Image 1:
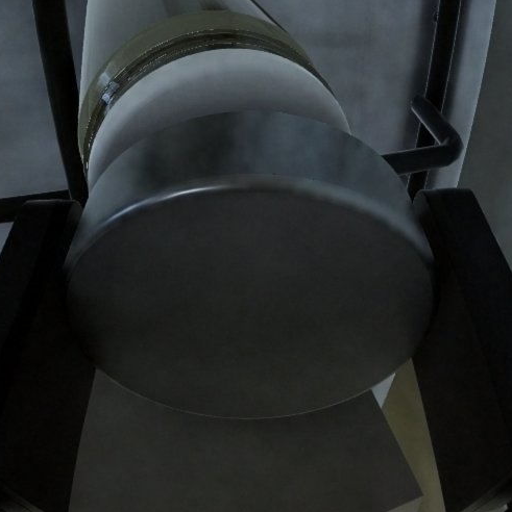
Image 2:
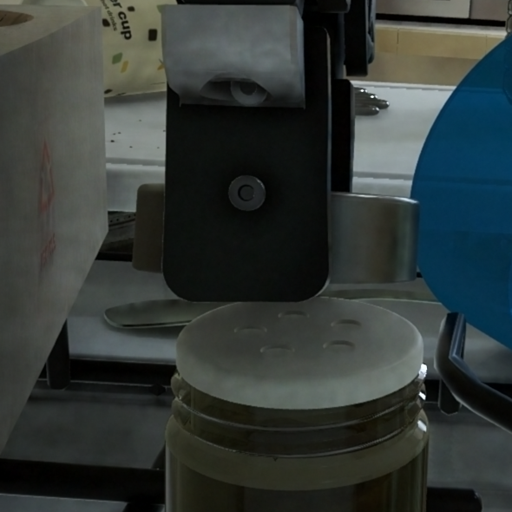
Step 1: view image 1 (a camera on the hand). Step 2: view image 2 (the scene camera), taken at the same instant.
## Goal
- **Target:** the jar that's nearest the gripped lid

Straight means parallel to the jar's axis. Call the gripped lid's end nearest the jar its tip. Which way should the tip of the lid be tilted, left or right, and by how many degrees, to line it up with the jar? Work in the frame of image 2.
Right, 2 degrees

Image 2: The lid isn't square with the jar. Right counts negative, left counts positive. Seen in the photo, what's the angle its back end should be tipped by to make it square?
2°

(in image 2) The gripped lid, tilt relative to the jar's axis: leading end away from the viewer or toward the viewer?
toward

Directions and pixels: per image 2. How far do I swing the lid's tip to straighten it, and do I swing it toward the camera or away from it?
15°, away from the camera
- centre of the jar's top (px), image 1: (228, 189)
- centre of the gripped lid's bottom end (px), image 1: (249, 256)
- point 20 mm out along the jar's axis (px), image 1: (270, 292)
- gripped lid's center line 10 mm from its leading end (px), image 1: (249, 315)
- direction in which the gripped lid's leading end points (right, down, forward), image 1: [0.01, -0.51, 0.86]
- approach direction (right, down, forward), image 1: [-0.25, -0.49, 0.83]
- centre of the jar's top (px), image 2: (301, 332)
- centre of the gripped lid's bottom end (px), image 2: (276, 274)
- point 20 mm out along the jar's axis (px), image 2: (305, 212)
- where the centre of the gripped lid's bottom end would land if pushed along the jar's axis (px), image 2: (275, 331)
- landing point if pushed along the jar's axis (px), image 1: (231, 212)
